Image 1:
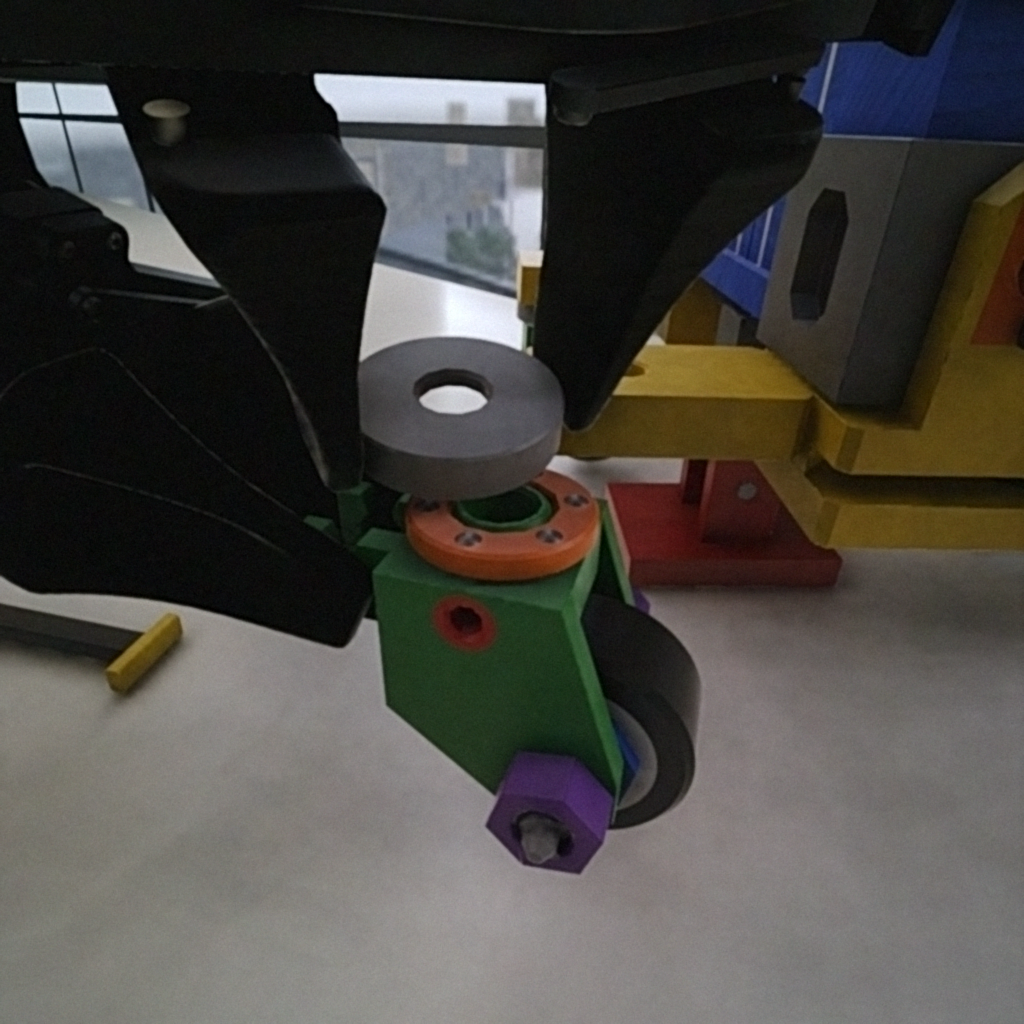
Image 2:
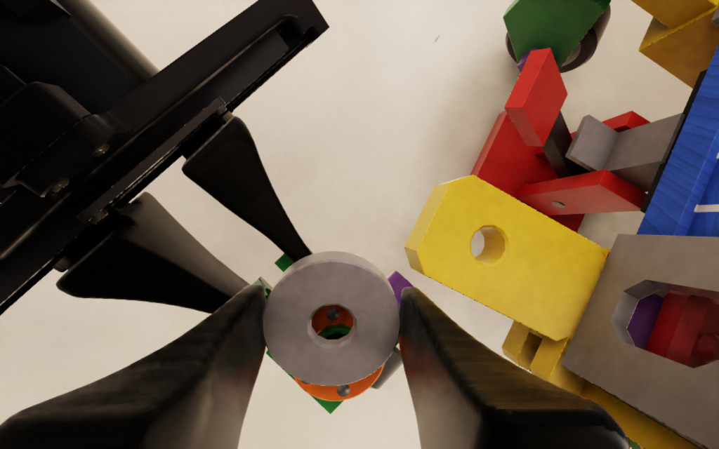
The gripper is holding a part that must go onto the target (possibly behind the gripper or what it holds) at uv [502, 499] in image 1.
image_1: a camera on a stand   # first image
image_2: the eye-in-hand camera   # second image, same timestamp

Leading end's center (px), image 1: [453, 430]
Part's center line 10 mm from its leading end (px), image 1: [453, 391]
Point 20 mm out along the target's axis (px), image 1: [504, 407]
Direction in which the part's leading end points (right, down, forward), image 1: [-0.06, 0.73, 0.68]
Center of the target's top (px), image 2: [338, 352]
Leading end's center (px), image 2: [333, 311]
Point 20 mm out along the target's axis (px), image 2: [342, 376]
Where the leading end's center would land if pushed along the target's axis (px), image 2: [331, 305]
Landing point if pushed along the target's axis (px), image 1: [454, 466]
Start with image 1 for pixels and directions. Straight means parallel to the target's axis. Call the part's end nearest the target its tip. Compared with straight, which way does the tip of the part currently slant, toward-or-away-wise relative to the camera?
Away from the camera
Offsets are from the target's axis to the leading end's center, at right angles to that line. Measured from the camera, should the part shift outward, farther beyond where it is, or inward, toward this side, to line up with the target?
Inward
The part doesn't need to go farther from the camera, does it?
No, it doesn't.
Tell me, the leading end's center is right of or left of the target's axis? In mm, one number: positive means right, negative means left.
-10
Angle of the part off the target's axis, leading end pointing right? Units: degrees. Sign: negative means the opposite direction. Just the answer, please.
-1
